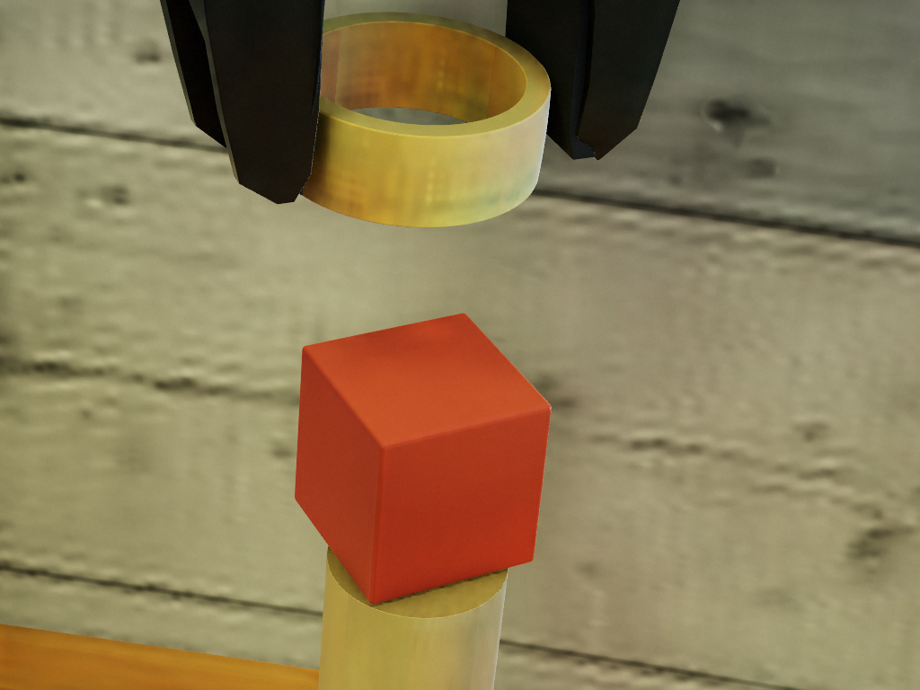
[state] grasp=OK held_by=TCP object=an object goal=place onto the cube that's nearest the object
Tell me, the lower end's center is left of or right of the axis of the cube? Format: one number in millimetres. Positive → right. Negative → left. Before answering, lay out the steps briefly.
Lower end at [404, 159], cube at [425, 374]
Gap along the axis ≈ 31.3 mm
Pushed straight on, it lands at [390, 333]
Its miss has a component of 38.2 px left
Scale that way ≈ 6.38 px/mm
Offset = 38.2 / 6.38 = 6.0 mm
=> -6.0
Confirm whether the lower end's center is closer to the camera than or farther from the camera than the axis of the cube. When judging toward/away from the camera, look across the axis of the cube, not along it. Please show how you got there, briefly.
Lower end at [404, 159], cube at [425, 374]
Gap along the axis ≈ 31.3 mm
Pushed straight on, it lands at [390, 333]
Its miss has a component of 37.3 px farther from the camera
Scale that way ≈ 3.47 px/mm
Offset = 37.3 / 3.47 = 10.7 mm
=> farther
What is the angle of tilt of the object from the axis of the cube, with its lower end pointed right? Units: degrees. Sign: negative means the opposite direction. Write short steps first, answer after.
Lower end at [404, 159]
10 mm back along its center line: [410, 100]
If it were straight, that would be at [409, 99]
The difference has a component of 1.4 px right
At about 6.74 px/mm, that's 1.4 / 6.74 = 0.2 mm
Its top leans asin(0.2 / 10) = 1° that way, so its lower end points left
=> -1
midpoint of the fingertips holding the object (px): [406, 148]
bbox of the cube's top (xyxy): [299, 309, 555, 446]
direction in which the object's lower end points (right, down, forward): [-0.11, 0.83, 0.55]
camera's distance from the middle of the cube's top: 32.7 cm
